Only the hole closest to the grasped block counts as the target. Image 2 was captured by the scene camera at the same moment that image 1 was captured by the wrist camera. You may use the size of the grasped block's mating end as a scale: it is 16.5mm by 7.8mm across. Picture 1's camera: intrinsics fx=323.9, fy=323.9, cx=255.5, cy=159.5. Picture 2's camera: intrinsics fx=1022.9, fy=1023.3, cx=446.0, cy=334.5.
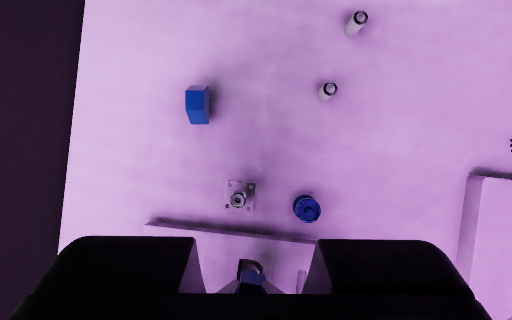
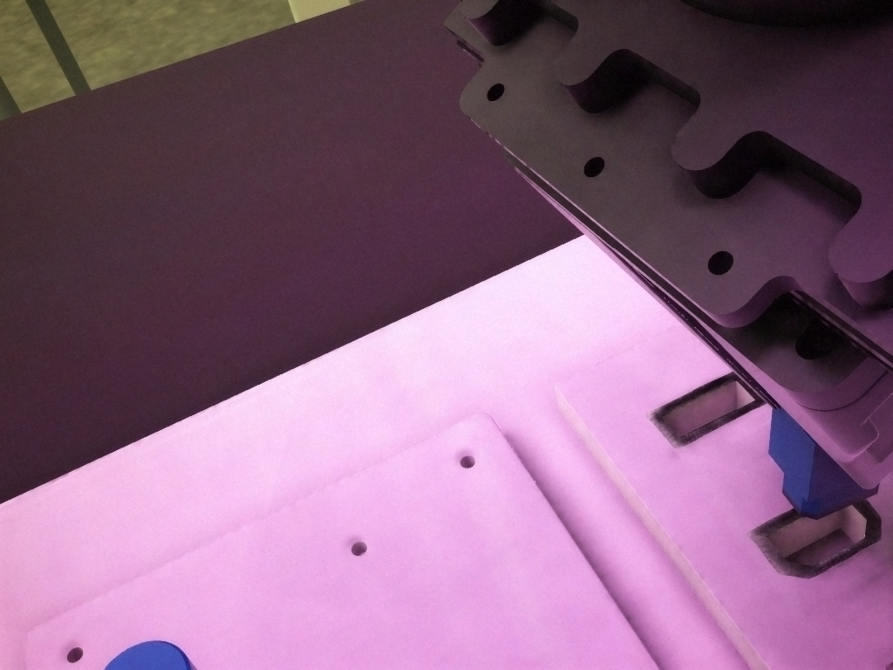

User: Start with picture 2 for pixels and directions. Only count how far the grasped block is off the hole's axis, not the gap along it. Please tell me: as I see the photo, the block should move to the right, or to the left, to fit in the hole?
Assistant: To the left
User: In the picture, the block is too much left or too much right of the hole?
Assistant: Too much right
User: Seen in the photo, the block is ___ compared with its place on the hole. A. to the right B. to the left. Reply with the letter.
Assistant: A
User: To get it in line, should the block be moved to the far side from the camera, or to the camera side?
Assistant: To the camera side, 1.5 mm.
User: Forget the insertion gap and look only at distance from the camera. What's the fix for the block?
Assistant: Move it toward the camera.
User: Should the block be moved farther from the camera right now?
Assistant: No
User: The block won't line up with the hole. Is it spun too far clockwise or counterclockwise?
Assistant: It's spun 4° too far clockwise.
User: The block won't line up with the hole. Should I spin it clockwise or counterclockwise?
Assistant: Spin it 4° counterclockwise.
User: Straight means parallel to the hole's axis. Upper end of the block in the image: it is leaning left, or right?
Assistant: right
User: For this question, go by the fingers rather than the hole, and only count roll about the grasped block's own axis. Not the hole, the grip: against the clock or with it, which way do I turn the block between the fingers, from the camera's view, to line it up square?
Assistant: against
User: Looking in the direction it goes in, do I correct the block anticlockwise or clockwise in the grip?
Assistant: anticlockwise
